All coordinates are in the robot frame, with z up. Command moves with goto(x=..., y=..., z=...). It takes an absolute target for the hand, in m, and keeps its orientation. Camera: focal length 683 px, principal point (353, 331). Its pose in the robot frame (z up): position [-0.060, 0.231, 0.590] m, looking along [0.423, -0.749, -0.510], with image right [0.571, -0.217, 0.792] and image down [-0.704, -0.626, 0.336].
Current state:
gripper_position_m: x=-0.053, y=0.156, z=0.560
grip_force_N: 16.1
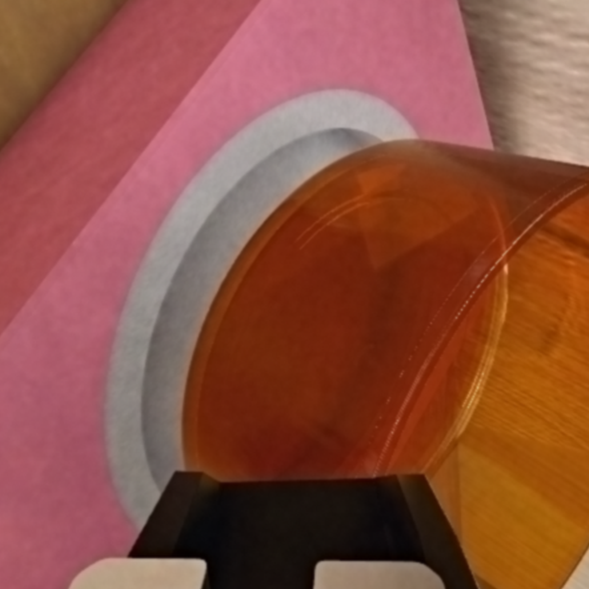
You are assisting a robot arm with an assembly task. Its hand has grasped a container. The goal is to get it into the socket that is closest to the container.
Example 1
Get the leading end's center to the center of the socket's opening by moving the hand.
goto(x=-0.050, y=0.150, z=0.543)
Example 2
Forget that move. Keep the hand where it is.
goto(x=-0.053, y=0.156, z=0.560)
